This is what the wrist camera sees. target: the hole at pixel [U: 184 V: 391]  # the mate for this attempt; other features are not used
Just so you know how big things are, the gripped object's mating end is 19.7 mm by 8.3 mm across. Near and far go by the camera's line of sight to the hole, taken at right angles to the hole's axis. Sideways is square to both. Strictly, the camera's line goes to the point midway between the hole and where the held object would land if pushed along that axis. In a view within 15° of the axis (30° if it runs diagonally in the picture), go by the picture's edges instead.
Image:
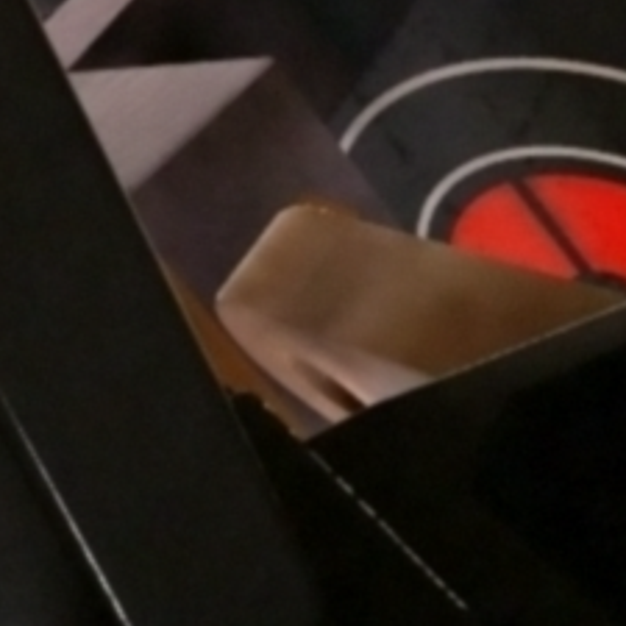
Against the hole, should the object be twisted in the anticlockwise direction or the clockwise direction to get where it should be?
clockwise
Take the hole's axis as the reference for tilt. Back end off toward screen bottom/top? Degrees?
Toward screen bottom, 3.0°
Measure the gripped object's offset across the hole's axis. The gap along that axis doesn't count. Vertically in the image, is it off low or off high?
High
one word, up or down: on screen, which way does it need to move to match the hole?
down
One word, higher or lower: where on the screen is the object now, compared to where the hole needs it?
higher
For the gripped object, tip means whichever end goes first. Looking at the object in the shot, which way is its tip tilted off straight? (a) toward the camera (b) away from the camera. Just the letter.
a
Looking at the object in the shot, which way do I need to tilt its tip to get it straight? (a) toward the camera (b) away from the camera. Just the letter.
b
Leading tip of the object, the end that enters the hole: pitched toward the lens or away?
Toward the lens
